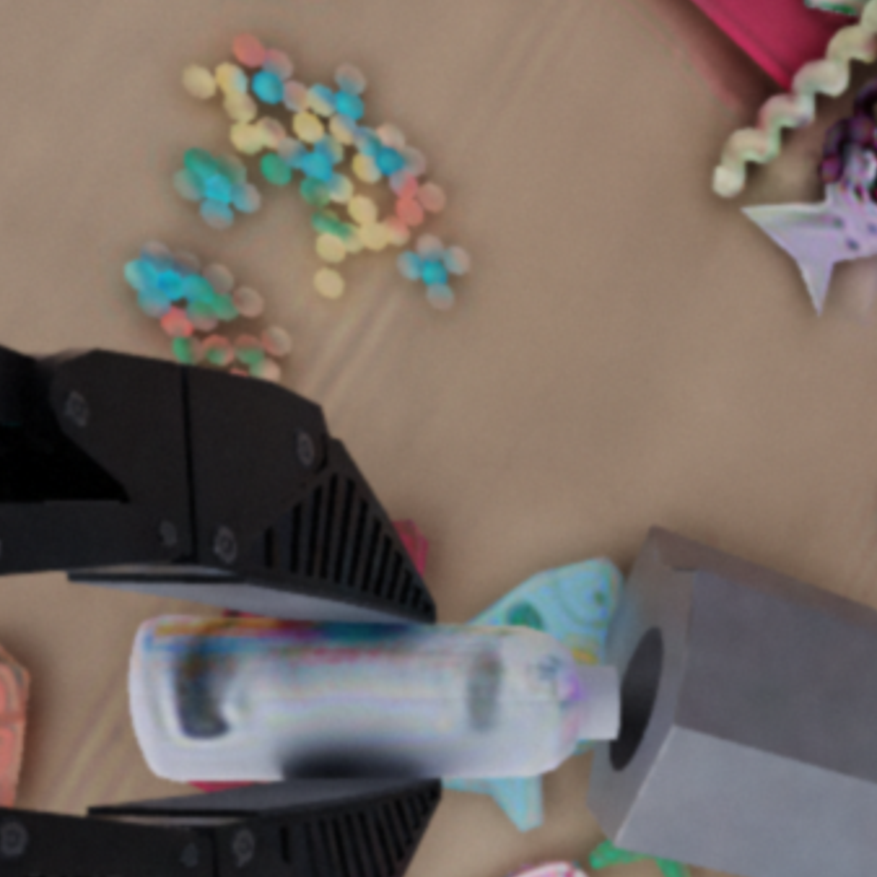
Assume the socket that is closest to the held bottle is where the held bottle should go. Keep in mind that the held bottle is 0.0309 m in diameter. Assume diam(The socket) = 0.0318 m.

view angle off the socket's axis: 76 degrees
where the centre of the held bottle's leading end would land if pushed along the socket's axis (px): (629, 707)
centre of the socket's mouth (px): (635, 699)
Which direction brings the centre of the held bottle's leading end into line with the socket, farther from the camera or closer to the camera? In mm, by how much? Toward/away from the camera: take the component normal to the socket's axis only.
Hard to tell from this view: probably between 9 mm closer and 1 mm farther. A closer look or another angle would help.
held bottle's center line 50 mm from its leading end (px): (362, 700)
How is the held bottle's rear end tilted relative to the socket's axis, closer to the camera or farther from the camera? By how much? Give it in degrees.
farther, 5 degrees
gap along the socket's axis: 3 mm
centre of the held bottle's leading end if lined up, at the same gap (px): (619, 694)
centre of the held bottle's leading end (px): (614, 702)
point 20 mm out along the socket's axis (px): (542, 671)
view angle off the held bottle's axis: 82 degrees
